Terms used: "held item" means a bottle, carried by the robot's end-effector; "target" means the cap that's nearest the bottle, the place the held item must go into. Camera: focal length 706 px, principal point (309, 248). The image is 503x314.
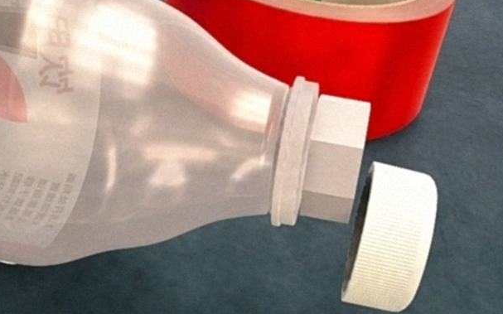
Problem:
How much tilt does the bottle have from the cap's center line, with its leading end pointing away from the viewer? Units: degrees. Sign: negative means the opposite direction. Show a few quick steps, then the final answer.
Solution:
If it were straight, the bottle would be seen about 87° from end-on
It's seen about 89° from end-on
Its back end leans 89 - 87 = 2° away from the viewer, so its leading end points toward the viewer
Answer: -2
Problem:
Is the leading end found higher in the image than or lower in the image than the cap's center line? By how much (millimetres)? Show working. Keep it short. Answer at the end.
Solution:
Leading end at (359, 163), cap at (357, 231)
Gap along the axis ≈ 3.1 mm
Pushed straight in, it lands at (374, 166)
Its miss has a component of 67.4 px toward the top of the picture
Scale that way ≈ 4.6 px/mm
Offset = 67.4 / 4.6 = 14.7 mm
Answer: 14.7 mm higher
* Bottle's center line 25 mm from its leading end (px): (244, 143)
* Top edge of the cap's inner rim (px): (371, 170)
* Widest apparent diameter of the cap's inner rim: 125 px
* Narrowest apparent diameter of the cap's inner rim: 9 px
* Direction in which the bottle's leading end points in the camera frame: [0.98, 0.17, -0.03]
